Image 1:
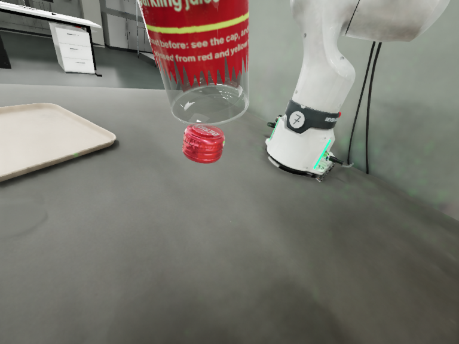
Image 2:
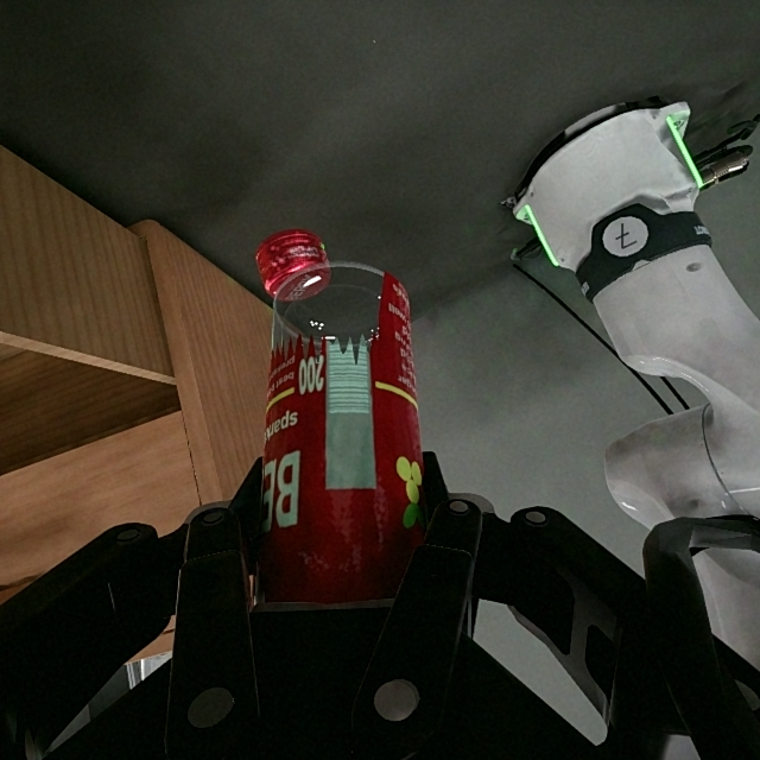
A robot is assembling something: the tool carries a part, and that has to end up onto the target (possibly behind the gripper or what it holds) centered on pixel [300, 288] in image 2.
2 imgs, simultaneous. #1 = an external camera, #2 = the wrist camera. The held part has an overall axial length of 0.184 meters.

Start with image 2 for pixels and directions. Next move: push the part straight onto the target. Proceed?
No. Tilt the part's tail end 14° right and 17° to the far side, pivoting on its leading end. Move the part 14 mm left and 2 mm to the near side. Then push it straight on.

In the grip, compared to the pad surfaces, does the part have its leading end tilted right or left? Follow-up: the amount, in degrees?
left, 1°
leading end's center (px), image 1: (211, 108)
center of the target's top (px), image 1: (205, 129)
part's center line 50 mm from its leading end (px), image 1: (197, 20)
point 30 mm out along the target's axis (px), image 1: (213, 81)
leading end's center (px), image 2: (341, 302)
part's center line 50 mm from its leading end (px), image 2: (342, 413)
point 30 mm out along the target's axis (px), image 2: (320, 356)
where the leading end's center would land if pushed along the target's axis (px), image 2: (334, 280)
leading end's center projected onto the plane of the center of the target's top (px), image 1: (208, 122)

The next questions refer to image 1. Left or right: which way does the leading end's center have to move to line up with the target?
left
